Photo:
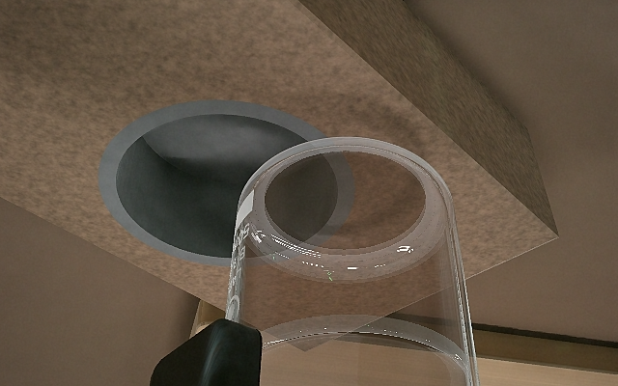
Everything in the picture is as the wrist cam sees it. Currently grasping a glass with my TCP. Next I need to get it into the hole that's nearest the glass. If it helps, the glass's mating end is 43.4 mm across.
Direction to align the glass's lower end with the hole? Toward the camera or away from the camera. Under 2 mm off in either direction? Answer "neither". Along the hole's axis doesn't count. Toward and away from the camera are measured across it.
Away
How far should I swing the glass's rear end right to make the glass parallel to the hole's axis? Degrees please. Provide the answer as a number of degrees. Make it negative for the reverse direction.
2
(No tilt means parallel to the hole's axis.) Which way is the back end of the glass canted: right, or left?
It's canted left.
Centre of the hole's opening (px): (228, 194)
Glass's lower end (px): (344, 201)
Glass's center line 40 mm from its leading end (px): (347, 381)
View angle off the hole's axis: 50°
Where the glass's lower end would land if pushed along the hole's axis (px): (344, 183)
